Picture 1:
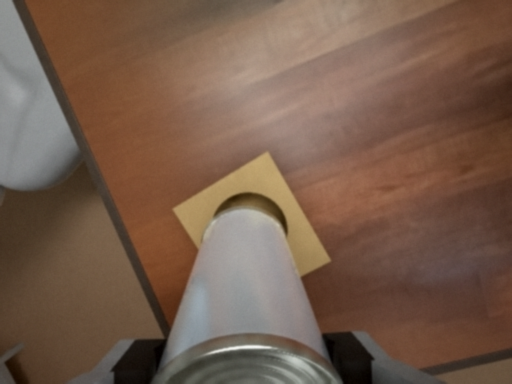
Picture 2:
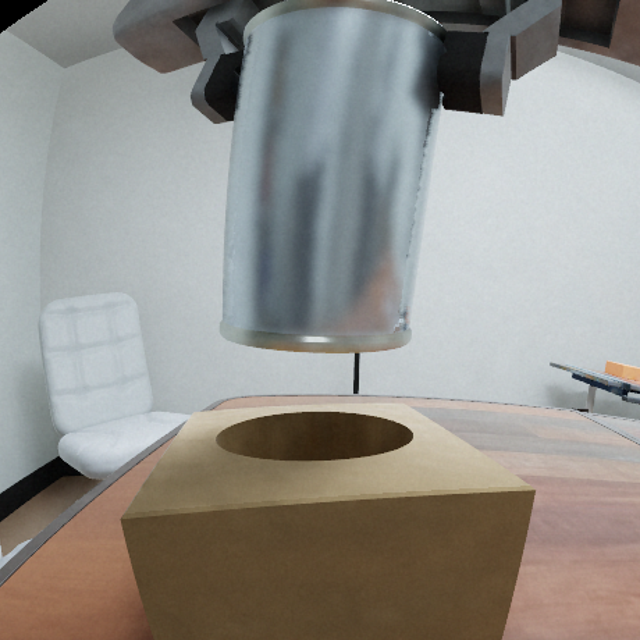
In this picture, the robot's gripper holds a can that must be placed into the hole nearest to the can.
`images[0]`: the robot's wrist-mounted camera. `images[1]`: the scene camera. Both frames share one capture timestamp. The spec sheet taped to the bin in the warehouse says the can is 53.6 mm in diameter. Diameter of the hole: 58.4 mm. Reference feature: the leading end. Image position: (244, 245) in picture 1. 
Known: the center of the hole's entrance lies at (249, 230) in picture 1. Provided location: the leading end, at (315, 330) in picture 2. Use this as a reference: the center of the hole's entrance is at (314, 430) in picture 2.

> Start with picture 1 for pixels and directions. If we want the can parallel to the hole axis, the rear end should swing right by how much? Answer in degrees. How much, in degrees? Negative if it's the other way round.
-9

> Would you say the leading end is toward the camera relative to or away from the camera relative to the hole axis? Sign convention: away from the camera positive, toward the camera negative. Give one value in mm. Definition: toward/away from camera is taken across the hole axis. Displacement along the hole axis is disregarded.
-0.1

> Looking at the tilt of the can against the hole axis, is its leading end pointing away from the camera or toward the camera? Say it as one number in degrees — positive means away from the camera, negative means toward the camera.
-6

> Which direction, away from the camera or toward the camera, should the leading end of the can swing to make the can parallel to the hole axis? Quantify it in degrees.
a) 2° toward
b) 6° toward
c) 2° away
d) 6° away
d
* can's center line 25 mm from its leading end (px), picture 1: (244, 269)
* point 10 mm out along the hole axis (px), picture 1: (247, 234)
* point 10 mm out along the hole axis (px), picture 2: (314, 397)
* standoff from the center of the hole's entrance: 29.6 mm
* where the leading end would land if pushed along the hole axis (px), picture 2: (314, 430)
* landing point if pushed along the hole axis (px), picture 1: (249, 230)
